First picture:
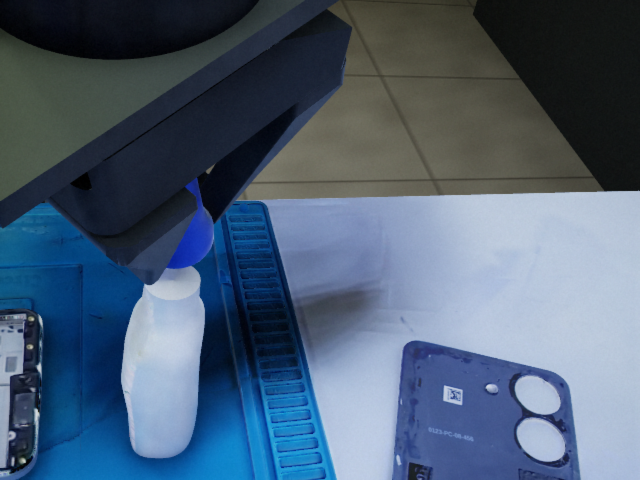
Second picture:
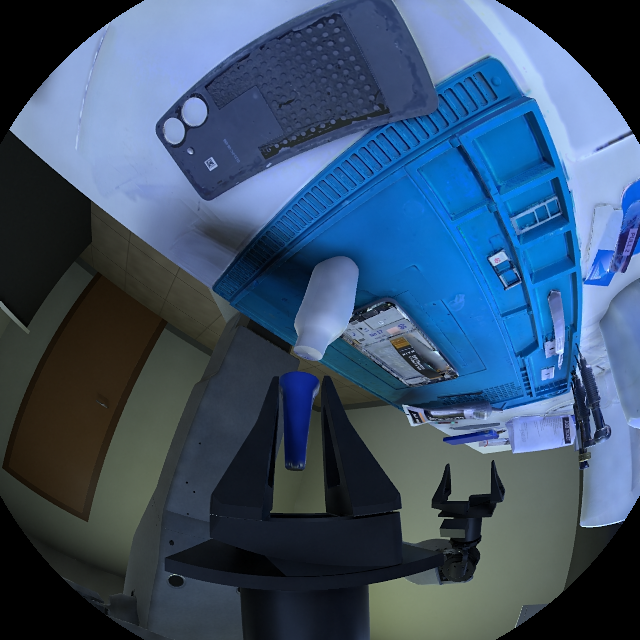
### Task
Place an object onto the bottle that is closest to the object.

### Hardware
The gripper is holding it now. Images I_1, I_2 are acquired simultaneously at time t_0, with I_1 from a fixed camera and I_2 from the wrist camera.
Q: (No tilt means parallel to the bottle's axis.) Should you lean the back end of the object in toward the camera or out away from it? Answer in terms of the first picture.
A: away
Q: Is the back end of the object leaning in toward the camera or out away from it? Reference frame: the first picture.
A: toward
